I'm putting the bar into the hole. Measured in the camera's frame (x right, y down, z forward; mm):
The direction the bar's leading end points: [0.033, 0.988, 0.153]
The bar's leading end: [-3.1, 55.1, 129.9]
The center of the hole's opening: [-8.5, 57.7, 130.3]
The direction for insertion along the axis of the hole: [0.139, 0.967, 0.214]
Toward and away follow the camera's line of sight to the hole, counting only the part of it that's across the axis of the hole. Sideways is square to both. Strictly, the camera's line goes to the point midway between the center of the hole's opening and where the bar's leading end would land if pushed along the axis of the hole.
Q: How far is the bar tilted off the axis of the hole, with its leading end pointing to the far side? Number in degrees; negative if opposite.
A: -3
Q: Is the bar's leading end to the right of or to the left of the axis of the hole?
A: right
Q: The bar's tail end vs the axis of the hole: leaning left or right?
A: right
